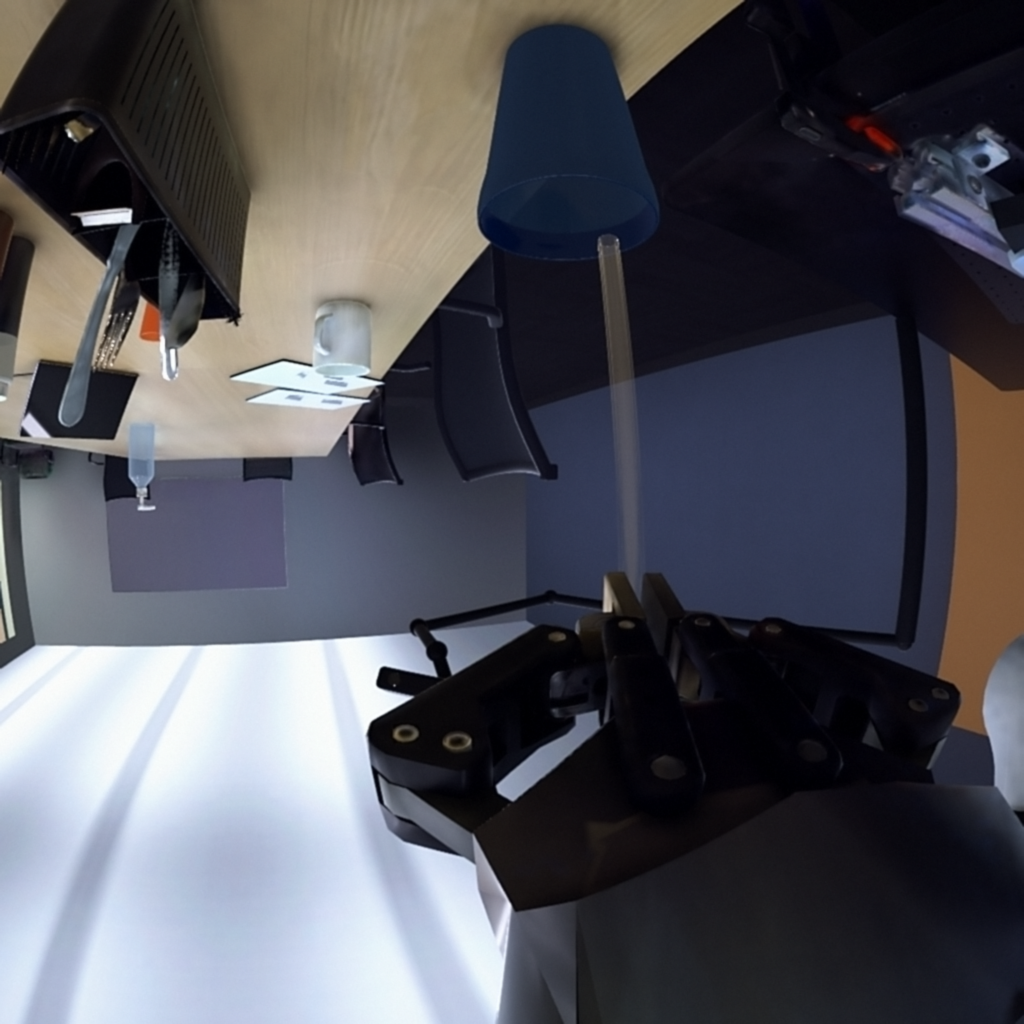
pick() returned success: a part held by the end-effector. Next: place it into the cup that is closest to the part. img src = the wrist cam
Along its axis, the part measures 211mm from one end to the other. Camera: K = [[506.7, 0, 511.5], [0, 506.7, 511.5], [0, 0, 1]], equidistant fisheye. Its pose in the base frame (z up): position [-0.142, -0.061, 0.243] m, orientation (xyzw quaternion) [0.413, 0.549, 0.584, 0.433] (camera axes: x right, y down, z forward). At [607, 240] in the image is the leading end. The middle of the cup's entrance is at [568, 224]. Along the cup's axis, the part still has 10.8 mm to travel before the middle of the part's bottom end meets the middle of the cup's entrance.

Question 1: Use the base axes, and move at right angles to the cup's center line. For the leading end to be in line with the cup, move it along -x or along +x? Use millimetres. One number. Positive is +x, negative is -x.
9.4
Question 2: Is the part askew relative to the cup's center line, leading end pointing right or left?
left
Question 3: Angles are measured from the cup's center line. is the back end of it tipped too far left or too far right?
right
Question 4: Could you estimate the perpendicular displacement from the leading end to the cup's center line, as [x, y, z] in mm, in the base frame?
[9.4, -15.1, 0.0]
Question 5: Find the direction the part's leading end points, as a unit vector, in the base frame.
[0.27, 0.10, -0.96]
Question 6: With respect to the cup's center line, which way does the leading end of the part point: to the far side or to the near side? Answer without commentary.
far side
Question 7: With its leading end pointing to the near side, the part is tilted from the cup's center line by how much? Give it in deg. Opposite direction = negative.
-17
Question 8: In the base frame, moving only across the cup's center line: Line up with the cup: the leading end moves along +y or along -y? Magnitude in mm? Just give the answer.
15.1 mm -y
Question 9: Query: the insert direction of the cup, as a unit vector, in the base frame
[0.00, 0.00, -1.00]
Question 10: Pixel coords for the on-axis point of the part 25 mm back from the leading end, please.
[612, 281]
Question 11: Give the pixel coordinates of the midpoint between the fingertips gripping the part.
[631, 597]
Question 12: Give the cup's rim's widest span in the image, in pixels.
175
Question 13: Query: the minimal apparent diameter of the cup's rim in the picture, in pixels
82
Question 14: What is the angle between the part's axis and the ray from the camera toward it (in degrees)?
46
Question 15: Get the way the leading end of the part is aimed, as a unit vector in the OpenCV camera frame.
[0.02, -0.97, 0.23]
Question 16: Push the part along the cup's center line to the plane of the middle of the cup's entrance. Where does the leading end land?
[606, 221]
